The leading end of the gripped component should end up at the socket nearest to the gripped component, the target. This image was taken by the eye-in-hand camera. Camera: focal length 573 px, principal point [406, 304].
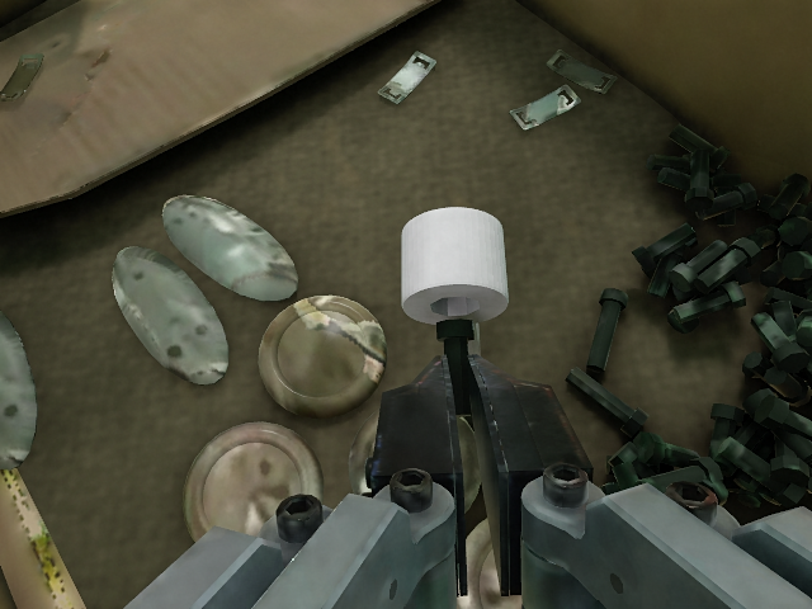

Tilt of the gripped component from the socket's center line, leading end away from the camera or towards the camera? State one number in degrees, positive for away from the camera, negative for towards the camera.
-10
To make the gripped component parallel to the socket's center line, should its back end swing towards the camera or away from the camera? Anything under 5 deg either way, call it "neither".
towards
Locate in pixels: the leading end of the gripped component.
[454, 322]
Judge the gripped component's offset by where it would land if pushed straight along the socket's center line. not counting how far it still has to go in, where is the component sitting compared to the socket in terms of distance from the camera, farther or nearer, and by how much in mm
farther, 2.6 mm
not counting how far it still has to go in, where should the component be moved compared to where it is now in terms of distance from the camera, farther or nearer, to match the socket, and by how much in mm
nearer, 2.6 mm
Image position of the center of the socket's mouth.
[454, 306]
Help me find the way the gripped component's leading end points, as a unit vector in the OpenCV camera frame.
[-0.03, -0.97, 0.23]
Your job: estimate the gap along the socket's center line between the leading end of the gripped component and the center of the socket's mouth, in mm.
3.0 mm
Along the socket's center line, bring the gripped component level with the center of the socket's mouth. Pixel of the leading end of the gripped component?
[454, 311]
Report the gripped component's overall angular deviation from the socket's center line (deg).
10 deg
